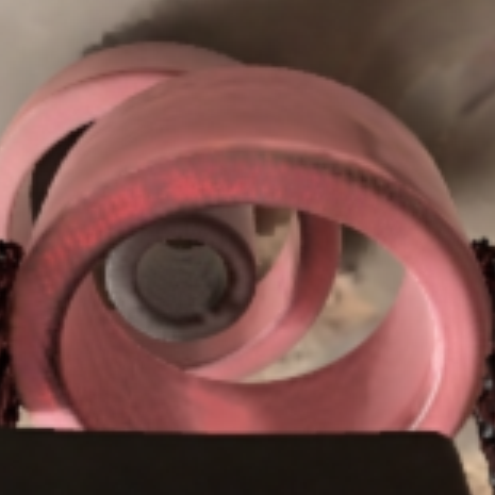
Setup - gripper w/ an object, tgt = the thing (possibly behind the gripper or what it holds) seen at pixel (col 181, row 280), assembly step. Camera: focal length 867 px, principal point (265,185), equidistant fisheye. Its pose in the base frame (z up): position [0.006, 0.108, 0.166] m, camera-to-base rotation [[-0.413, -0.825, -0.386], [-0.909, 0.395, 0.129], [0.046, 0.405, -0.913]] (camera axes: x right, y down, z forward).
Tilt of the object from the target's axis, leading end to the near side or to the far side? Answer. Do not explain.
near side
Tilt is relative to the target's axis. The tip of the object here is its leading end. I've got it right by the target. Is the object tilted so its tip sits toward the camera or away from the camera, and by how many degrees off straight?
Tip toward the camera, 4.7°
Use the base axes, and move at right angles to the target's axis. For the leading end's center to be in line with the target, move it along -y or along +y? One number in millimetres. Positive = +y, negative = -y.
15
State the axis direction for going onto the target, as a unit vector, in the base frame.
[0.00, 0.00, -1.00]
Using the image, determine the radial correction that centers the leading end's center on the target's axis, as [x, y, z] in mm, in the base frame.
[-3.5, 14.9, 0.0]
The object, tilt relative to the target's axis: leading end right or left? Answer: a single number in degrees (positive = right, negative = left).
1.2
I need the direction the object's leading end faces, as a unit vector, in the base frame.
[0.06, -0.06, -1.00]
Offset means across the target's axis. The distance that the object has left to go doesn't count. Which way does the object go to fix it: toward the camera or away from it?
Away from the camera, 10 mm.
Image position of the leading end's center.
(248,259)
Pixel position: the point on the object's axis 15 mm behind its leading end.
(249,313)
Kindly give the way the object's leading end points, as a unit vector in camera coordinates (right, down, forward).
[-0.02, -0.48, 0.88]
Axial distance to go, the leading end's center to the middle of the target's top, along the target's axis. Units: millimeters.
10 mm
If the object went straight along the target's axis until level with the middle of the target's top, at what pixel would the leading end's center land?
(247,233)
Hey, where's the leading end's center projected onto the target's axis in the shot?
(179,308)
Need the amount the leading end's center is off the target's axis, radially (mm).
15 mm
